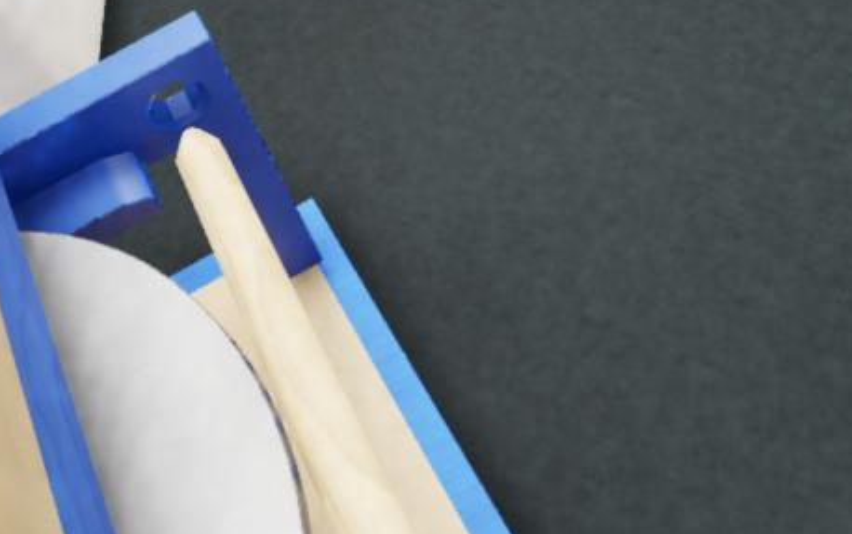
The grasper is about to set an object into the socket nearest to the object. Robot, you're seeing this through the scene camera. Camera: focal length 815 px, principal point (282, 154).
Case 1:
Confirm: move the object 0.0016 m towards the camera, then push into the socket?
No. That move goes the wrong way. Tilt the object's tail end 12.3° away from the camera, pivoting on its leading end. Shift the object 0.0016 m away from the camera. Then push it straight in.
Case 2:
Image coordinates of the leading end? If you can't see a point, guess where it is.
(191, 135)
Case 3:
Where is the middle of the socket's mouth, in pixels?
(178, 105)
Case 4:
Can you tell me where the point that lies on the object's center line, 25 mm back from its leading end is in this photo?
(236, 234)
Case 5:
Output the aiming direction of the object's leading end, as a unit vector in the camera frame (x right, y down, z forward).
[-0.35, -0.61, 0.71]
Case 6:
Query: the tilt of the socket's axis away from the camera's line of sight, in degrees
51.0
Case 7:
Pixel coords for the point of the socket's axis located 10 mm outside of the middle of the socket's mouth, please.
(198, 146)
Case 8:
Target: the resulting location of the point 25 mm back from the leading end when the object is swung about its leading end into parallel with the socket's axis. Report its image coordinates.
(250, 250)
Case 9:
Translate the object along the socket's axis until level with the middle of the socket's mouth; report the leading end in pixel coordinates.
(173, 101)
